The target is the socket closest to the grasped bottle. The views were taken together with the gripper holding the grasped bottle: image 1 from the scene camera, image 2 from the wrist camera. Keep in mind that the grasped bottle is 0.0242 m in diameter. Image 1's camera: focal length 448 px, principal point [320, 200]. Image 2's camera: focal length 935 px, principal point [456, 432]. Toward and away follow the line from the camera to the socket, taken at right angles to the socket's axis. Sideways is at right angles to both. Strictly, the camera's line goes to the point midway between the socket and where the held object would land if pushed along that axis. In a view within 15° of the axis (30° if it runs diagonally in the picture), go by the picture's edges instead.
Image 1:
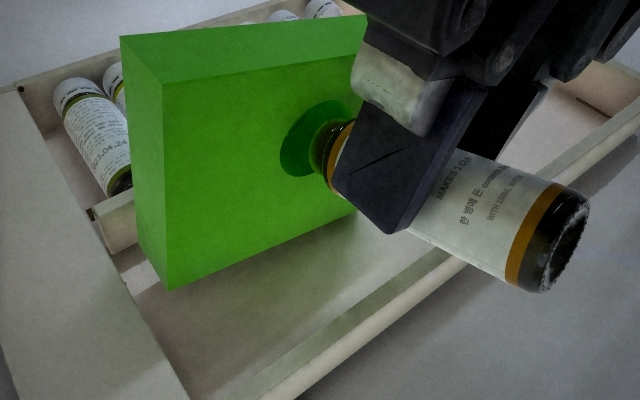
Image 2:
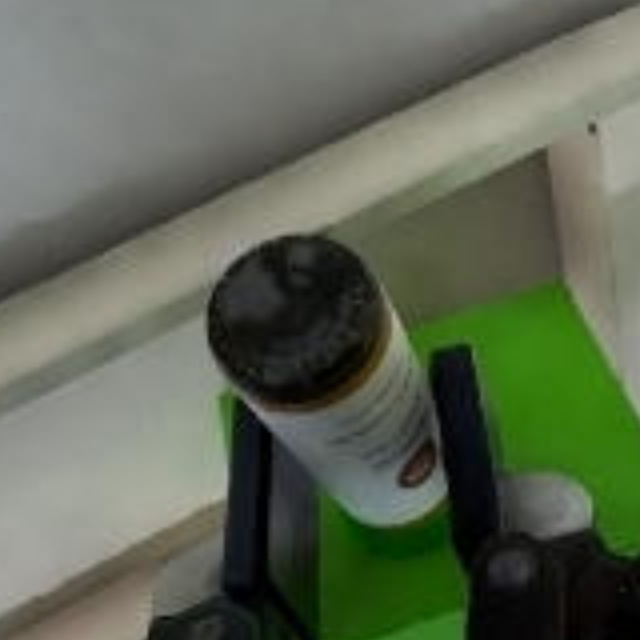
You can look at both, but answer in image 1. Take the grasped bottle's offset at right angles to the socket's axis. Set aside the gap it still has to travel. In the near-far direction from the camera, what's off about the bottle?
It's too near the camera.
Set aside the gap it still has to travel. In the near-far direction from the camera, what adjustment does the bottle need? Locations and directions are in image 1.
Move it farther from the camera.
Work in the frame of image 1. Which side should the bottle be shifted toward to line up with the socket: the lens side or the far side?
the far side
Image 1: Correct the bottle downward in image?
Yes
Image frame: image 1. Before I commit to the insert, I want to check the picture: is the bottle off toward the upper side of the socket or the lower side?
It's off toward the upper side in the picture.
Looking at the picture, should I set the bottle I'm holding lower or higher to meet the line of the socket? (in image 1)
lower
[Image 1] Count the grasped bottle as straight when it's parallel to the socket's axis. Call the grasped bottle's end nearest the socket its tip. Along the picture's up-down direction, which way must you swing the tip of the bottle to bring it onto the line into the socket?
Upward
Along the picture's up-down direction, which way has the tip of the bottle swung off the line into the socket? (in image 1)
Downward
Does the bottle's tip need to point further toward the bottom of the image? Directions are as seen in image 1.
No
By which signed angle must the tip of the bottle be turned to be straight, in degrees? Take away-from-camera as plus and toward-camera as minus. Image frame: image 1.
-8°
